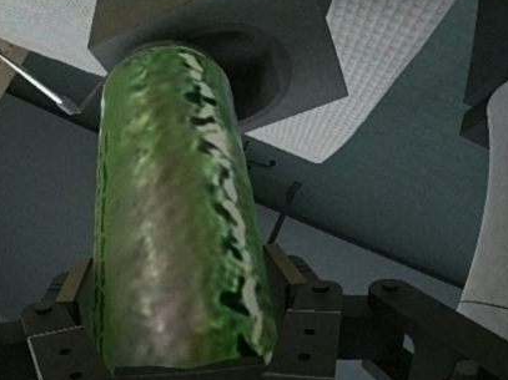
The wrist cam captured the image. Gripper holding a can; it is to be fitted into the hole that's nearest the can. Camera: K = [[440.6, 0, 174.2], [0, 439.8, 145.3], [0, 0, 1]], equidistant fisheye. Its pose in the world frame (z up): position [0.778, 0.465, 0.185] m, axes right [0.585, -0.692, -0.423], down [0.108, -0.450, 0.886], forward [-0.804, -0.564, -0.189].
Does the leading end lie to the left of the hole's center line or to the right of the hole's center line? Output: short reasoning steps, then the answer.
Leading end at (165, 85), hole at (222, 81)
Gap along the axis ≈ 3.5 mm
Pushed straight in, it lands at (165, 80)
Its miss has a component of 56.7 px left
Scale that way ≈ 2.15 px/mm
Offset = 56.7 / 2.15 = 26.4 mm
Final answer: Left
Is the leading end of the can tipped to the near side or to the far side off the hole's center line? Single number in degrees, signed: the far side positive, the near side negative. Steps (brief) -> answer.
If it were straight, the can would be seen about 42° from end-on
It's seen about 43° from end-on
Its rear end leans 43 - 42 = 1° to the far side, so its leading end points to the near side
Final answer: -1
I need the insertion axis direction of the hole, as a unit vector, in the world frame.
[-0.62, 0.00, -0.78]
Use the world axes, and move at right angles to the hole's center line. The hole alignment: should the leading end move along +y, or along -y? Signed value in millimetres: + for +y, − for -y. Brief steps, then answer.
Move right ≈ 26.4 mm, along [0.62, -0.61, -0.49]
Move to the far side ≈ 4.6 mm, along [-0.48, -0.79, 0.38]
y: 26.4 × -0.61 + 4.6 × -0.79 = -19.7 mm
Final answer: -19.7
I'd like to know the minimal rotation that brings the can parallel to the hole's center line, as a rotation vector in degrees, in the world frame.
[-1, 0, 1]
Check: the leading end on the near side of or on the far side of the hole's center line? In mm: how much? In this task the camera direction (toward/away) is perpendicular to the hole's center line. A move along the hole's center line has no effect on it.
Near side, 4.6 mm
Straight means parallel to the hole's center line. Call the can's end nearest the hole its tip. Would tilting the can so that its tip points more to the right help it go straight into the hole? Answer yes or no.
yes
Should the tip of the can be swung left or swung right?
It should be swung right.
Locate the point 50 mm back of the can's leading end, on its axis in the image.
(171, 173)
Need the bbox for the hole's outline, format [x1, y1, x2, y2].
[160, 31, 283, 124]
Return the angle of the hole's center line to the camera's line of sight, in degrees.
42°
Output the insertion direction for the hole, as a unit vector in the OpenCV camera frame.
[-0.03, -0.76, 0.65]
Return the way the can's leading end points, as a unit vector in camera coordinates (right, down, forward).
[-0.06, -0.77, 0.64]
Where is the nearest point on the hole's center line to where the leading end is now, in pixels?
(223, 86)
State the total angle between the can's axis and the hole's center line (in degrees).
2°
